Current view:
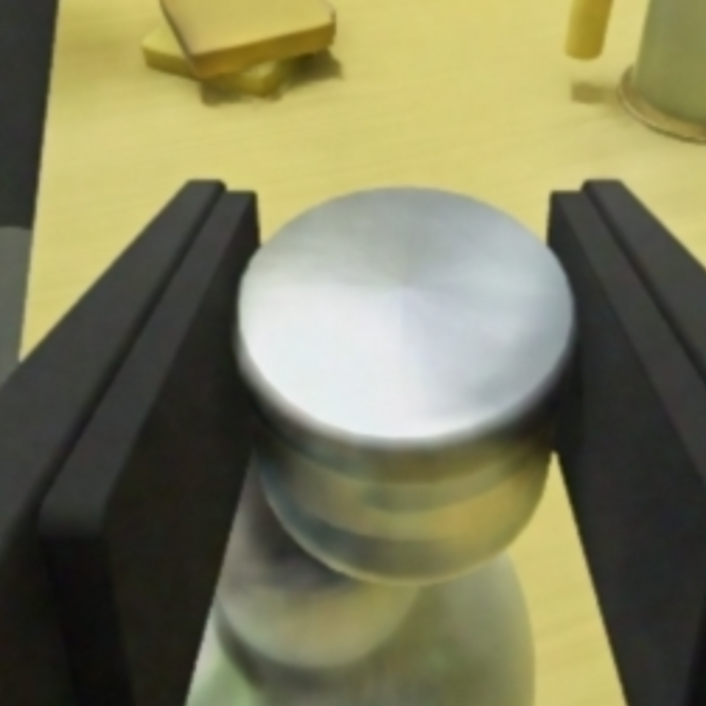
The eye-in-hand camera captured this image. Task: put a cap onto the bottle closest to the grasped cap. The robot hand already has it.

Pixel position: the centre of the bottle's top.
(305, 465)

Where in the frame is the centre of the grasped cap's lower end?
(403, 441)

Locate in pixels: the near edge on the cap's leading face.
(425, 590)

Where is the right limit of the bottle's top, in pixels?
(427, 451)

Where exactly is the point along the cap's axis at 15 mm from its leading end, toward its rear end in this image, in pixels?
(403, 344)

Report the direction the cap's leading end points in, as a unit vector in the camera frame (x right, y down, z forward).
[0.02, 0.79, 0.61]

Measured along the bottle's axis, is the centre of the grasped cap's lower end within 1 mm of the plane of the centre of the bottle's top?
no

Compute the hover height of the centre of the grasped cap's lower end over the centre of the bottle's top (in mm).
7.7

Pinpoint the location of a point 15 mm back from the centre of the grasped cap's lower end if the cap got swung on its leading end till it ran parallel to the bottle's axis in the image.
(404, 355)

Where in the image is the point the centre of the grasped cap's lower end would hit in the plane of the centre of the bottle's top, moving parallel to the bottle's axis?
(403, 477)

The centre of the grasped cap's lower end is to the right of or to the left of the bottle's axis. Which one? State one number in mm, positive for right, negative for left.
+10.5

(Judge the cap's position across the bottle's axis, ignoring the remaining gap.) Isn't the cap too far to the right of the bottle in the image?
Yes

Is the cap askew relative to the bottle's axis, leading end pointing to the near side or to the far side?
near side

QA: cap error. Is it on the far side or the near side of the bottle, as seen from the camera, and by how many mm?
Near side, 2.6 mm

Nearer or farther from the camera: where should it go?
farther
